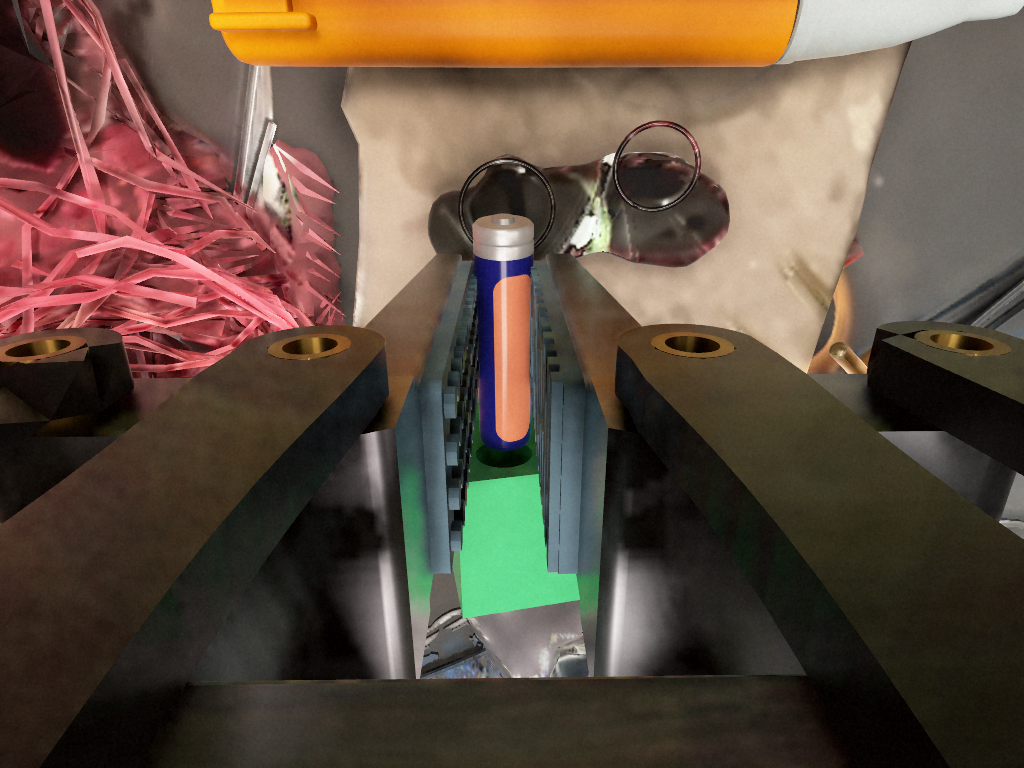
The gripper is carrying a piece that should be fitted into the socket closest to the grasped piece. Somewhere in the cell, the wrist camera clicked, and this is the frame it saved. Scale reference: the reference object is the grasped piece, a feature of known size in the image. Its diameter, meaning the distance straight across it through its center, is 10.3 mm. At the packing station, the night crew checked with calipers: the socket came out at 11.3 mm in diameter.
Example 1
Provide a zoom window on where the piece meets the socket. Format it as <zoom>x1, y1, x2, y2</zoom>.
<zoom>330, 230, 650, 550</zoom>
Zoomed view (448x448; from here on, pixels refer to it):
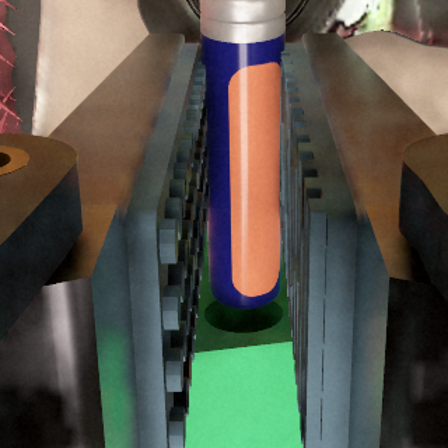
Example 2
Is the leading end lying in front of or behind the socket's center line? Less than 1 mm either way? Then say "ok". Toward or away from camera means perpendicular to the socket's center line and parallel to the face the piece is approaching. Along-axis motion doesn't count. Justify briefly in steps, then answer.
Leading end at (245, 290), socket at (243, 313)
Gap along the axis ≈ 2.4 mm
Pushed straight in, it lands at (245, 305)
Its miss has a component of 7.7 px away from the viewer
Scale that way ≈ 3.3 px/mm
Offset = 7.7 / 3.3 = 2.3 mm
So: behind
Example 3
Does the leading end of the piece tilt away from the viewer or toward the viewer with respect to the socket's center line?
away
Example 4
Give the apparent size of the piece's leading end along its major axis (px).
72
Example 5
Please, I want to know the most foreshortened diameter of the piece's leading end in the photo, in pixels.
41
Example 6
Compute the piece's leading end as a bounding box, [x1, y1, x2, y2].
[209, 270, 281, 311]
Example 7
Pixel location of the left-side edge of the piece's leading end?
(209, 290)
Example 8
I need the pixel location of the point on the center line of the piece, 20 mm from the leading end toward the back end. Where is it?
(244, 165)
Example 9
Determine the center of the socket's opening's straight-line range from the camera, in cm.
12.5 cm
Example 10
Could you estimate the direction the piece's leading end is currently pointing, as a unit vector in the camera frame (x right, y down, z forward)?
[0.00, 0.87, 0.50]
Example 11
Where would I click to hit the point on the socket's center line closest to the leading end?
(243, 297)
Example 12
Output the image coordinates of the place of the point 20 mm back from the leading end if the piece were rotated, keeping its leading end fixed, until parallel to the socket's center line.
(243, 157)
